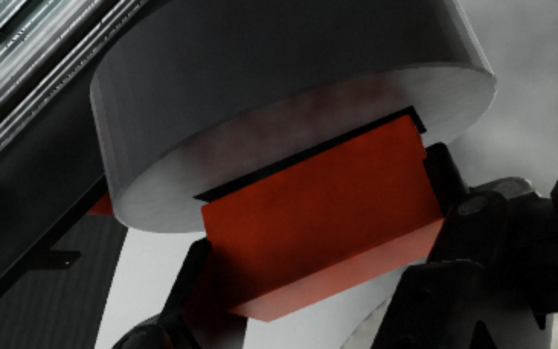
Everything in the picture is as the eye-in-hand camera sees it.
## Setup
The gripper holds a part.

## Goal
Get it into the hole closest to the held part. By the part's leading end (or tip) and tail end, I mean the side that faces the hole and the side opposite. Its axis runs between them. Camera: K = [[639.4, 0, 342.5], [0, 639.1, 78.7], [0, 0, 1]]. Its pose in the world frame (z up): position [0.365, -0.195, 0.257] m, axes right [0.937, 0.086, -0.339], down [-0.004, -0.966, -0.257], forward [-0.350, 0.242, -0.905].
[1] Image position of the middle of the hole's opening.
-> (316,162)
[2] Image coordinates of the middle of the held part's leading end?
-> (319,175)
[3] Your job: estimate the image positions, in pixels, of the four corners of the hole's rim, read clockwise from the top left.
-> (190,197), (412,104), (427,131), (237,210)
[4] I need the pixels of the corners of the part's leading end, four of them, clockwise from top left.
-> (198,206), (408,111), (428,148), (243,230)
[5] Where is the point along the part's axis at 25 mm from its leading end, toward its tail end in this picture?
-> (347,263)
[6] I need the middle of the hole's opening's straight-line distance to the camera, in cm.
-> 17.8 cm
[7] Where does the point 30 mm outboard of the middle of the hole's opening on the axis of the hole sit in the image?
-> (352,269)
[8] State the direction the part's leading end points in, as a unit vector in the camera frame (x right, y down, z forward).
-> [-0.31, -0.80, 0.52]
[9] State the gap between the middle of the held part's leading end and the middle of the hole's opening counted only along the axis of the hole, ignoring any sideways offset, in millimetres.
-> 4.4 mm
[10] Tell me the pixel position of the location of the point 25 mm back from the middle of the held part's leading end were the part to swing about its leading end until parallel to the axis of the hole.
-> (349,266)
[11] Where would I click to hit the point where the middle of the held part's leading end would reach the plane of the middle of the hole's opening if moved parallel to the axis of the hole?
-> (314,161)
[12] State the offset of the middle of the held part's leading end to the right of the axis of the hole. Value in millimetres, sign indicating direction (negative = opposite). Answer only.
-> -0.4
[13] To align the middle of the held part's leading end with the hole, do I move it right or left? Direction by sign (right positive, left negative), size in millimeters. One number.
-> 0.4
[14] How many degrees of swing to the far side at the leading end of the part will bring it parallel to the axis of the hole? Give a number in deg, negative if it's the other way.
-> -9.3
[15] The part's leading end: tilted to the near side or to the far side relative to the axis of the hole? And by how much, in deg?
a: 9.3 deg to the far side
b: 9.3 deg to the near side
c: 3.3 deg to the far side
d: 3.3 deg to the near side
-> a
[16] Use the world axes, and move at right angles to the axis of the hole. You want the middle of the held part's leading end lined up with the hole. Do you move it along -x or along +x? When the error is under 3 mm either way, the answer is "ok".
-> ok
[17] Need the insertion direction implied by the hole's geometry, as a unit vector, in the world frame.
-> [-0.43, 0.90, 0.00]
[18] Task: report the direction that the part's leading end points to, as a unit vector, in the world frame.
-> [-0.47, 0.87, -0.16]
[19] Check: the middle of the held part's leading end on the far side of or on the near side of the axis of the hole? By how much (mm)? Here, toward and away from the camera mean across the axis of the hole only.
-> Near side, 2.2 mm
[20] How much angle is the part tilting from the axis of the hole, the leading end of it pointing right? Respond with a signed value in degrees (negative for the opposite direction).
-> 0.4
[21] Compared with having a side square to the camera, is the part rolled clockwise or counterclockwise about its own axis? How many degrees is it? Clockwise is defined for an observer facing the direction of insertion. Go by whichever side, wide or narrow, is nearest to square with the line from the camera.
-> Counterclockwise, 12.7 deg
